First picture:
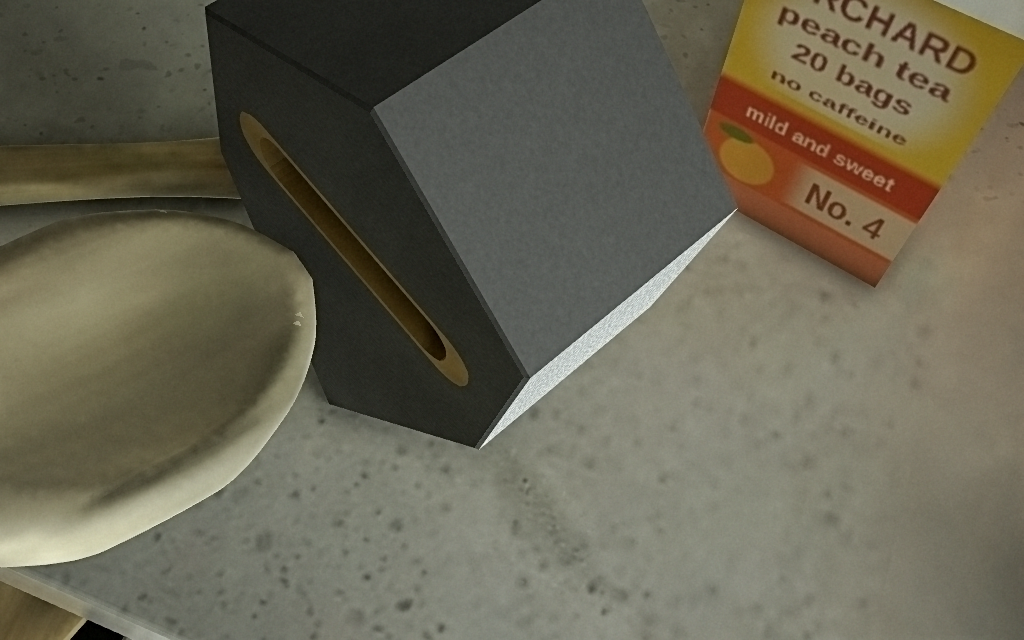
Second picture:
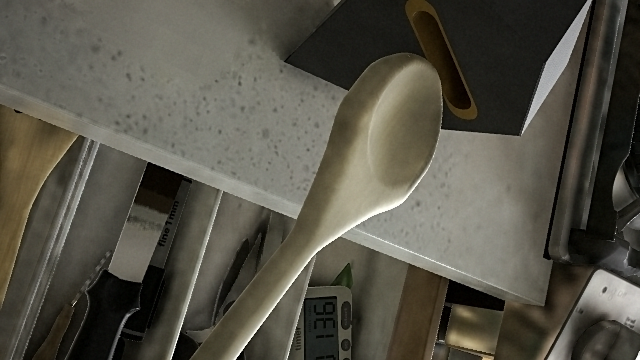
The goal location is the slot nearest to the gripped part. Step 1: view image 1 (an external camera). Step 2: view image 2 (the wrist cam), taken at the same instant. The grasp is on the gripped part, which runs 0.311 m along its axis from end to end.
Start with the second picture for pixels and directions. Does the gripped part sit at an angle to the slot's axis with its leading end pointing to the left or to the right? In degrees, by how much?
Left, 0.3 degrees

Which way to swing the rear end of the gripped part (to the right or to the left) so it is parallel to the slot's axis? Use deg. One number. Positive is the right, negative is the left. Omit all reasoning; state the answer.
-0.3

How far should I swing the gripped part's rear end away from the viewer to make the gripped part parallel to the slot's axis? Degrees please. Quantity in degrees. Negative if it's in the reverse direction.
+8.9

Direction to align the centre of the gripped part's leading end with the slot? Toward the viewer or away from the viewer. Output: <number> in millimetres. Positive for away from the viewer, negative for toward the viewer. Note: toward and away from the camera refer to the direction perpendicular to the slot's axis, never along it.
+2.2
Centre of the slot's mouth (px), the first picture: [350, 248]
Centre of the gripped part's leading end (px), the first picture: [303, 269]
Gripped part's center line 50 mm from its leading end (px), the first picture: [39, 402]
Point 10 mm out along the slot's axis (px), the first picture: [308, 278]
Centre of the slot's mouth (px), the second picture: [442, 62]
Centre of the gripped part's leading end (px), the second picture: [433, 74]
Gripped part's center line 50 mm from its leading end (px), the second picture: [379, 145]
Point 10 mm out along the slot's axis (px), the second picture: [431, 77]
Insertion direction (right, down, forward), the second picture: [0.56, -0.71, 0.43]
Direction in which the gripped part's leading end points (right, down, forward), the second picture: [0.52, -0.65, 0.56]
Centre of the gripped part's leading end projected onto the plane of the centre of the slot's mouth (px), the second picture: [444, 60]
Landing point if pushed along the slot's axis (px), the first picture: [346, 239]
